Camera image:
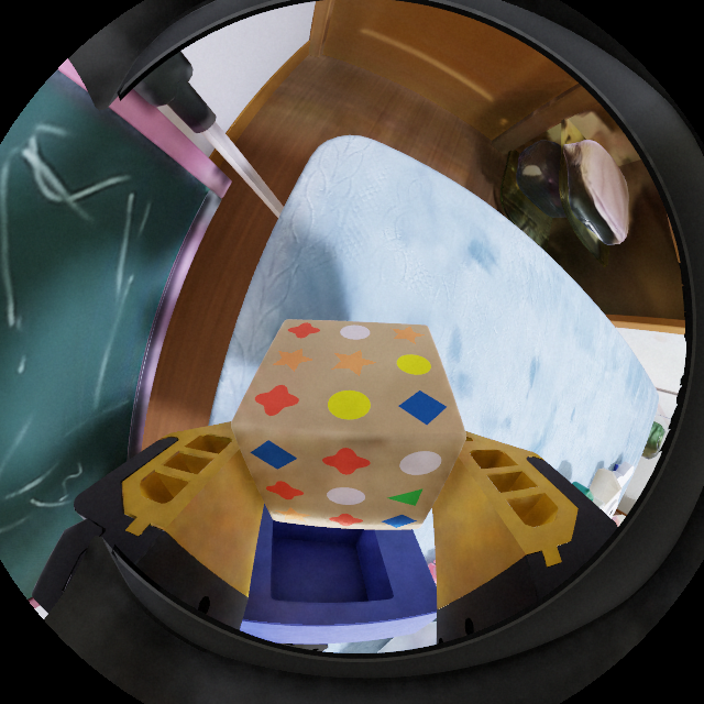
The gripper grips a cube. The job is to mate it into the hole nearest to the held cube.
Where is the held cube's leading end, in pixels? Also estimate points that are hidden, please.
[349, 469]
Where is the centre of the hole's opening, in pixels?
[328, 553]
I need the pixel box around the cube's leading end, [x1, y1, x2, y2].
[272, 419, 420, 530]
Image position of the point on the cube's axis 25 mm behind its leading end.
[350, 432]
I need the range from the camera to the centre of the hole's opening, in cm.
16.1 cm
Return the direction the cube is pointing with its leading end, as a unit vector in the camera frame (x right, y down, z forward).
[-0.02, 0.84, 0.54]
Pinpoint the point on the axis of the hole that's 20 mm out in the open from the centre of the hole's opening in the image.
[338, 533]
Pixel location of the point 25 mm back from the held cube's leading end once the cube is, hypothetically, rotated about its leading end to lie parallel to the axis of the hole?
[367, 422]
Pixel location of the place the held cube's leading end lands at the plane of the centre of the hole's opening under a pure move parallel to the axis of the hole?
[321, 542]
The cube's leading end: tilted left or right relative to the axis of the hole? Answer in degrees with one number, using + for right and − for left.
10
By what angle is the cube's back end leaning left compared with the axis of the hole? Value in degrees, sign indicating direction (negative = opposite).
10
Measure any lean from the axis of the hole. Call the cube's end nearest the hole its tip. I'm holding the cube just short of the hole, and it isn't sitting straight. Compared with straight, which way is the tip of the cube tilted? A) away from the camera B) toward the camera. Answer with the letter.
A
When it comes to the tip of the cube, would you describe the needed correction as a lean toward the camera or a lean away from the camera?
Toward
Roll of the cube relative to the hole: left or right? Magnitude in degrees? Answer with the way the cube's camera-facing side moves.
Left, 10 degrees
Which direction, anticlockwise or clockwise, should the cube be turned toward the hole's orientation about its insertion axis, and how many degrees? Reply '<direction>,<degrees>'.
anticlockwise,10
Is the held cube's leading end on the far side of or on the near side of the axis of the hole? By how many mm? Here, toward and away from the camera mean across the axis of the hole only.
Far side, 5.6 mm
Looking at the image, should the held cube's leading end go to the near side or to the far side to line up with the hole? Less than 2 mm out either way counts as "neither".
Near side
